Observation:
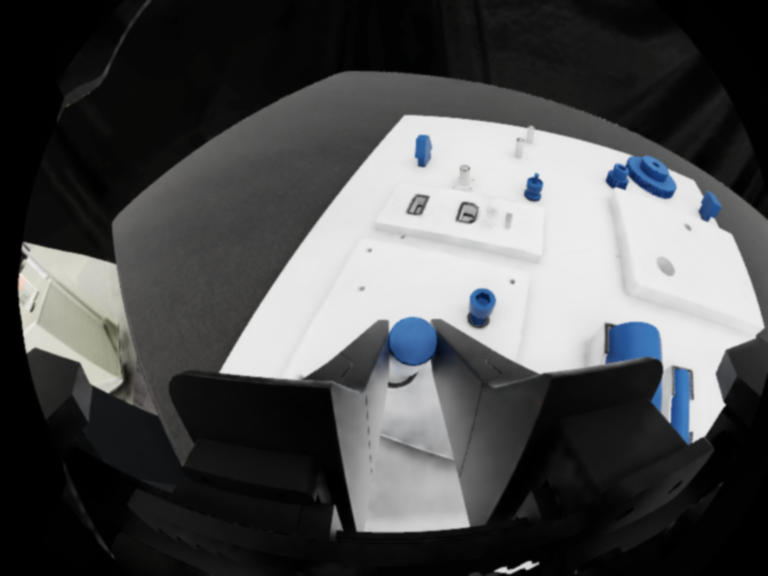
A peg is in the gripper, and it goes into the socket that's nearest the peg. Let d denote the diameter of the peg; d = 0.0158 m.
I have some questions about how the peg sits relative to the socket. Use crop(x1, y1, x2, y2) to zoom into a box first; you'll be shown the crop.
crop(330, 270, 470, 410)
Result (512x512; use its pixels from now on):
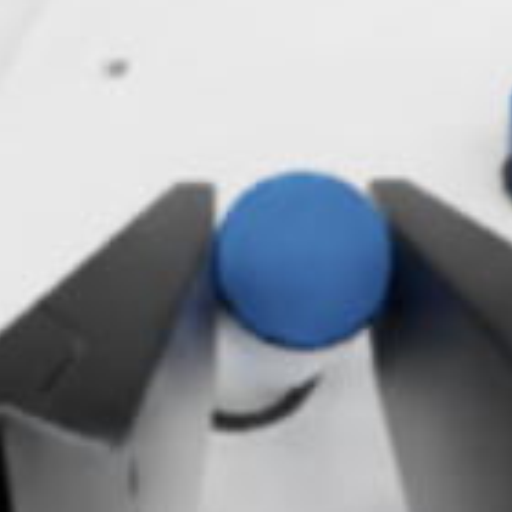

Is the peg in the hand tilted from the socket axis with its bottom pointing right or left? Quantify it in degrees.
Left, 4°

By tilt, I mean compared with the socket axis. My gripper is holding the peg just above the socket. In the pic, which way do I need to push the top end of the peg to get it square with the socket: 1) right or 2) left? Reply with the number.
2

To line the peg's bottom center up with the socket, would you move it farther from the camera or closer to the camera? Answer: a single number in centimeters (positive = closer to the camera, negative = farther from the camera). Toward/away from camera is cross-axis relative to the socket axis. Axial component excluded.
0.0

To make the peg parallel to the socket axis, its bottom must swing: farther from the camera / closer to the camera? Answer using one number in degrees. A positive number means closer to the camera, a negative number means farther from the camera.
16

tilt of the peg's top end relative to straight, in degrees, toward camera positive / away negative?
+16°

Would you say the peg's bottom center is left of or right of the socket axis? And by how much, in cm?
Right, 0.5 cm

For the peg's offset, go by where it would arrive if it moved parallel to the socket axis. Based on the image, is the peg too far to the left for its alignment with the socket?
No

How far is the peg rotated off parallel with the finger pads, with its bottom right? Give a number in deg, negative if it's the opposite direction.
0

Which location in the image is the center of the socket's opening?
[241, 354]

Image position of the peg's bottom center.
[275, 330]

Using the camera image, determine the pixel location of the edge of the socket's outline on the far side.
[225, 299]

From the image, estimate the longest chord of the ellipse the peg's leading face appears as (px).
122 px

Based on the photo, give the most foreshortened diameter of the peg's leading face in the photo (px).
119 px

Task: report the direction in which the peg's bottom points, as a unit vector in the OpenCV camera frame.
[0.02, 0.36, 0.93]

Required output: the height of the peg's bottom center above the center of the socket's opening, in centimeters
0.5 cm

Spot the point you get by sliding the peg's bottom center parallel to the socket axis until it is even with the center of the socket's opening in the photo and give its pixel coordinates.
[278, 343]

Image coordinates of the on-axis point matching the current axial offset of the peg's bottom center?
[237, 341]

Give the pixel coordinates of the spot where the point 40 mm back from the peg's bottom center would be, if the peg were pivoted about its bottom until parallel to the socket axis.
[238, 180]
